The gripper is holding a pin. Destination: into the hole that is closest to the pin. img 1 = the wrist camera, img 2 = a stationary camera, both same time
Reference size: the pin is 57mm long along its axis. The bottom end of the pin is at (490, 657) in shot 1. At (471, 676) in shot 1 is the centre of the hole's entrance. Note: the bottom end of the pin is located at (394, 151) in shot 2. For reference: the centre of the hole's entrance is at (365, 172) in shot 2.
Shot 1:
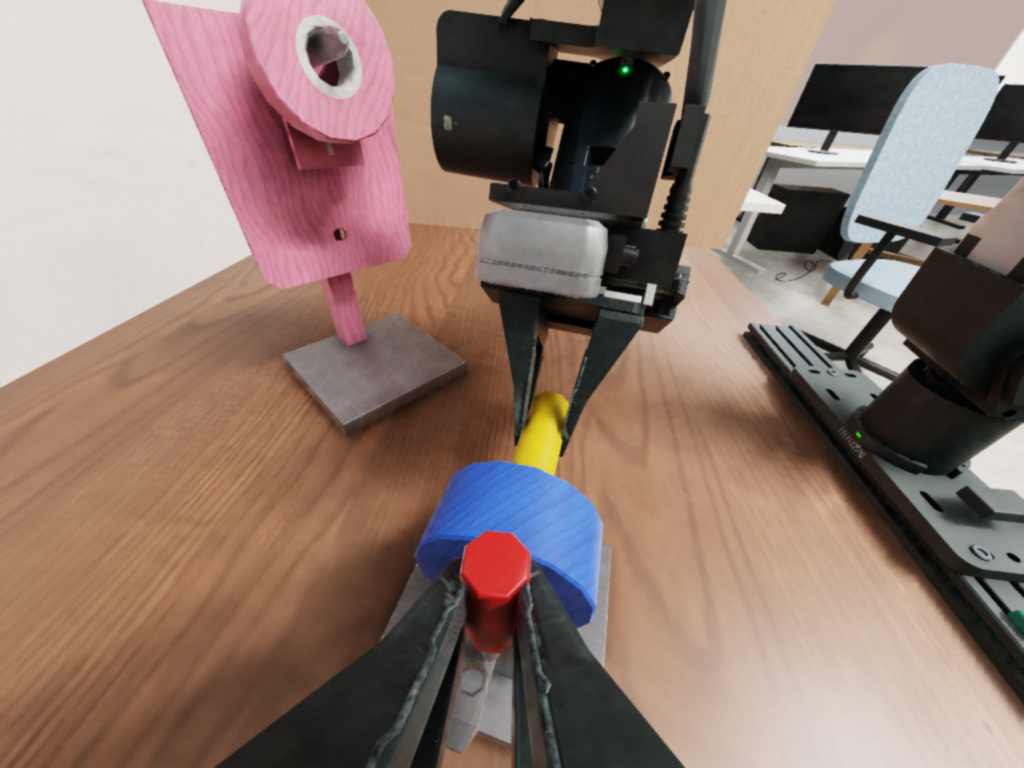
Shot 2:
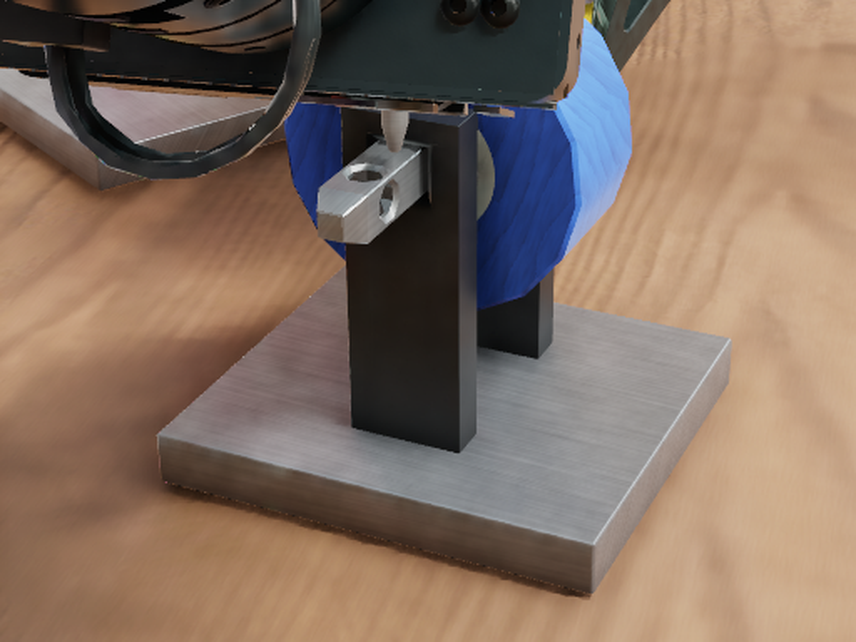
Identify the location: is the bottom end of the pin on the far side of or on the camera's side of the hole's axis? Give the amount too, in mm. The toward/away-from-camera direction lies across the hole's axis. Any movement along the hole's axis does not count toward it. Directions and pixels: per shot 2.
far side, 2.9 mm

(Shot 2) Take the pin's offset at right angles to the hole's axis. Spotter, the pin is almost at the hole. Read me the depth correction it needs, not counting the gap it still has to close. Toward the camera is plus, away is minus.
+2.9 mm

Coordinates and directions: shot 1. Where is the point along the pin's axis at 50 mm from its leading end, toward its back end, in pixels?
(495, 576)

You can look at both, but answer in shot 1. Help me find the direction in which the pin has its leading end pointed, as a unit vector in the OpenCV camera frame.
[-0.06, 0.82, 0.57]

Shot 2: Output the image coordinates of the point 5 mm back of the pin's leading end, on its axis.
(394, 128)

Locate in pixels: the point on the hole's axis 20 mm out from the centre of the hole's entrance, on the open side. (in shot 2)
(362, 82)

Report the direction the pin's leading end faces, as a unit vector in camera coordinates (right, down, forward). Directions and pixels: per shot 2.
[-0.01, 0.92, 0.39]

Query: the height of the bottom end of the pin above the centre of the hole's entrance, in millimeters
3.4 mm

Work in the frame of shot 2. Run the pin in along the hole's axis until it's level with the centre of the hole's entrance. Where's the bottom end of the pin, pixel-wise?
(394, 166)

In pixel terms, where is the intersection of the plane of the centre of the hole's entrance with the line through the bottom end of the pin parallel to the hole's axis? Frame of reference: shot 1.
(490, 660)

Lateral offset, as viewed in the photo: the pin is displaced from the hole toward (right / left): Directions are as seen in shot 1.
Right
